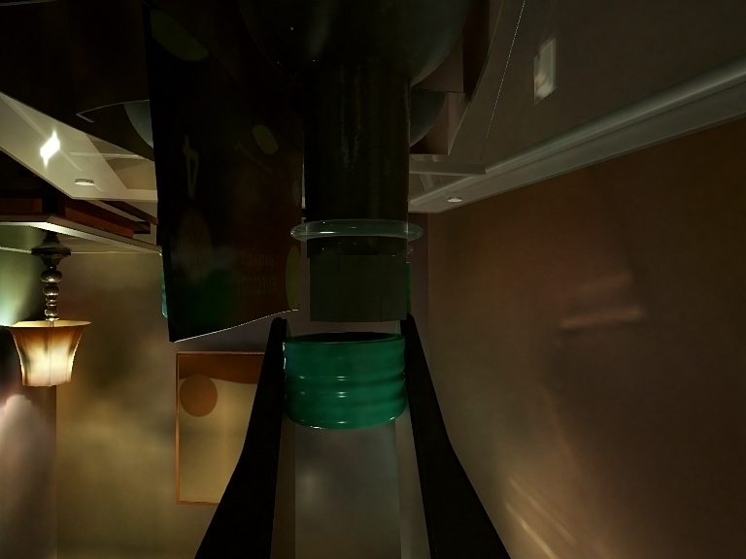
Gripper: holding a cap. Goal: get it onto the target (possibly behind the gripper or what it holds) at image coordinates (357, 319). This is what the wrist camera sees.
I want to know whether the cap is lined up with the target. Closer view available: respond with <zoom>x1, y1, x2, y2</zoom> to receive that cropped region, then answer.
<zoom>220, 230, 460, 470</zoom>
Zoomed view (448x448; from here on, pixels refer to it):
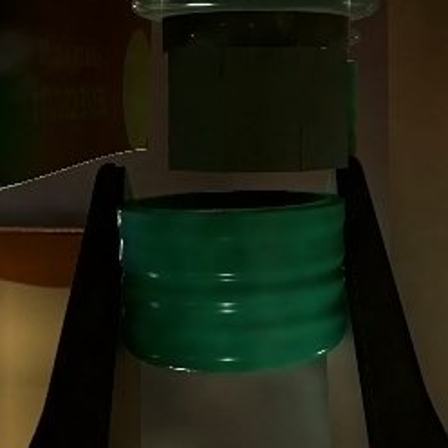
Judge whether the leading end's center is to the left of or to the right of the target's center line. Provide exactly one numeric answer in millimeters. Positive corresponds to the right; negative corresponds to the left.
-2.9
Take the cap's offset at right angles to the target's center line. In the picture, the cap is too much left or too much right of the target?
Too much left
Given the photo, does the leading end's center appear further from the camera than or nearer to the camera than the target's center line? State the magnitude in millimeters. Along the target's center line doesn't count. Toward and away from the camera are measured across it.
Can't tell exactly from this view: somewhere between 1.0 mm nearer and 12.0 mm further. A closer look or another angle would help.
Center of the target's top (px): (257, 166)
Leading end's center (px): (231, 199)
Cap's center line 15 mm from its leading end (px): (234, 333)
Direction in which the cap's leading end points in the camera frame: [-0.03, -1.00, 0.02]
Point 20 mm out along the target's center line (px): (258, 350)
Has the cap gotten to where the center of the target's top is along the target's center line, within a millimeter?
No
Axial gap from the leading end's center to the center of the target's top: 3.9 mm
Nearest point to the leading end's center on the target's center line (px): (257, 202)
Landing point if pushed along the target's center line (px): (231, 164)
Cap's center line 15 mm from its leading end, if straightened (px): (232, 333)
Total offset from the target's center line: 4.8 mm
